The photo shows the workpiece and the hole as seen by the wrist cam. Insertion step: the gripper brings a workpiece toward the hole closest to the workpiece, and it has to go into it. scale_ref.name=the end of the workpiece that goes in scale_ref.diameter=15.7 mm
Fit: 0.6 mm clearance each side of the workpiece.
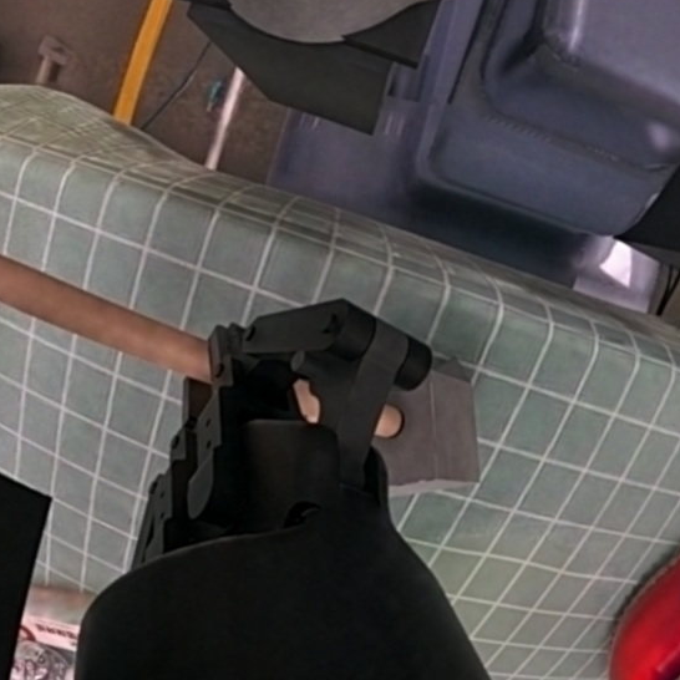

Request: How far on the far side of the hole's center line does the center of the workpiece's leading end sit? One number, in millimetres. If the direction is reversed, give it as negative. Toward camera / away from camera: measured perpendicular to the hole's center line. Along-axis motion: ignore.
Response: -1.8
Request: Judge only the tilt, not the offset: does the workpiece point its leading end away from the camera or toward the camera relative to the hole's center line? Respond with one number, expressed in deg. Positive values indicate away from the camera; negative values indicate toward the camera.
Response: 2
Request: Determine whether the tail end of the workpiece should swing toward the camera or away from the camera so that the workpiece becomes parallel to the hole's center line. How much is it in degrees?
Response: Away, 2°
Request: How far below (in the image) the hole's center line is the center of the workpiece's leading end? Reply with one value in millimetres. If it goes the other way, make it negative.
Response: 0.2
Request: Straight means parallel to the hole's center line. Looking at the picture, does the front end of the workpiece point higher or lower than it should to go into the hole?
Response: lower
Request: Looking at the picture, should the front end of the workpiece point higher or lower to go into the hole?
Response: higher
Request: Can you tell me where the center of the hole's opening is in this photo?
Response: [392, 422]
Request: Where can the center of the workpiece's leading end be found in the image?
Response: [392, 423]
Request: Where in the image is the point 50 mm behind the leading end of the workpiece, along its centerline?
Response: [319, 400]
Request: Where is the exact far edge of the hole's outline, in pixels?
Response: [381, 420]
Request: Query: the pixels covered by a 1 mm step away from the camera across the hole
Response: 1.4
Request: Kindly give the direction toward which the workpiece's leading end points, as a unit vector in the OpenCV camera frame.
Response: [0.76, 0.39, 0.52]
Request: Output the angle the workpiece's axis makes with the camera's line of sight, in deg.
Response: 43°
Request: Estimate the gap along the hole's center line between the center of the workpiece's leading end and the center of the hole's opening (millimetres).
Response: 2.1 mm
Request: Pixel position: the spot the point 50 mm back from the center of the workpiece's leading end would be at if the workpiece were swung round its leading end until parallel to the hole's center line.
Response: [316, 405]
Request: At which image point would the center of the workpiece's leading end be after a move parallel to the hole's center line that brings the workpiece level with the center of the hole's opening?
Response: [395, 423]
